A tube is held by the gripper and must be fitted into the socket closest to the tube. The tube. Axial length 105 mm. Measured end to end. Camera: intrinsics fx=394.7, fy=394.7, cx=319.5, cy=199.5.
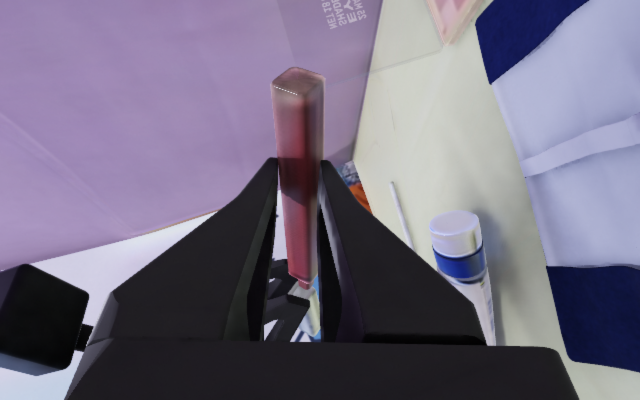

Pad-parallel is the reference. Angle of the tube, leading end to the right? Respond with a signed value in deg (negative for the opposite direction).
4

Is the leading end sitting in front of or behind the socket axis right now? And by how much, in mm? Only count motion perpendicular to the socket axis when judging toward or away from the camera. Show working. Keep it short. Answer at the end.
Leading end at x=306, y=283, socket at x=301, y=293
Gap along the axis ≈ 17.3 mm
Pushed straight in, it lands at x=311, y=299
Its miss has a component of 9.2 px toward the viewer
Scale that way ≈ 1.8 px/mm
Offset = 9.2 / 1.8 = 5.1 mm
Answer: 5.1 mm in front

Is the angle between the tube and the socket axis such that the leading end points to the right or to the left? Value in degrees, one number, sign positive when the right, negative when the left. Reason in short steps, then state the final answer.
Leading end at x=306, y=283
50 mm back along its center line: x=303, y=213
If it were straight, that would be at x=286, y=219
The difference has a component of 17.4 px to the right
At about 2.69 px/mm, that's 17.4 / 2.69 = 6.5 mm
Its back end leans asin(6.5 / 50) = 7° that way, so its leading end points to the left
Answer: -7
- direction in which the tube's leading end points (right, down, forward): [0.00, 0.68, 0.73]
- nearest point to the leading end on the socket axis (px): x=295, y=276
